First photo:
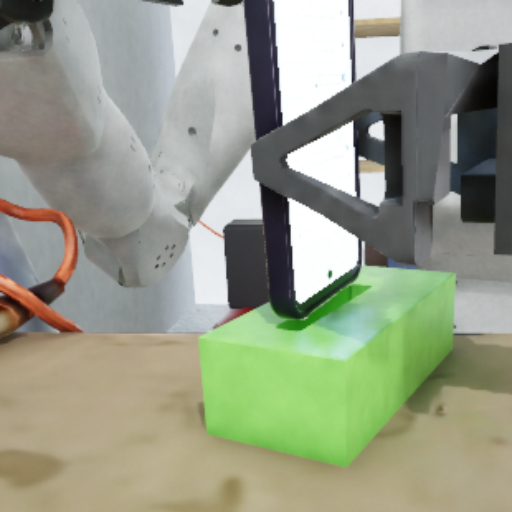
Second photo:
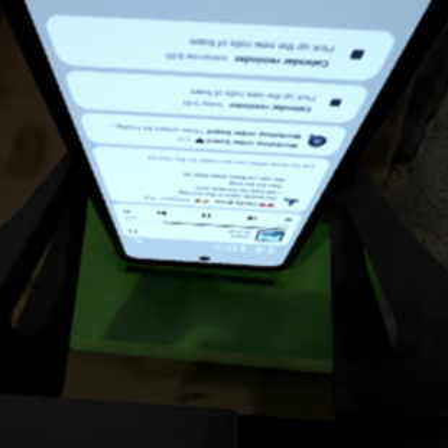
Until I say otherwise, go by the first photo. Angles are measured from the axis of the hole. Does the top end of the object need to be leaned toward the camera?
No
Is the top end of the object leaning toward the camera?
Yes
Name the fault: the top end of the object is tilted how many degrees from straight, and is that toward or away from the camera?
3 degrees toward the camera
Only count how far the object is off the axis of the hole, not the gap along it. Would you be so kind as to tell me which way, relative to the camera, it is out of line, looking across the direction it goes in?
Away from the camera
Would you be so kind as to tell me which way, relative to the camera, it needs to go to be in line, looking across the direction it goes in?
Toward the camera
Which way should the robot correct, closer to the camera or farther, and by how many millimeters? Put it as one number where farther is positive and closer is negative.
-1 mm
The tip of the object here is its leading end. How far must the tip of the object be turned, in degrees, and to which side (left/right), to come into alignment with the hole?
2 degrees, left
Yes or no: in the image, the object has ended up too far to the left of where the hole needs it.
Yes
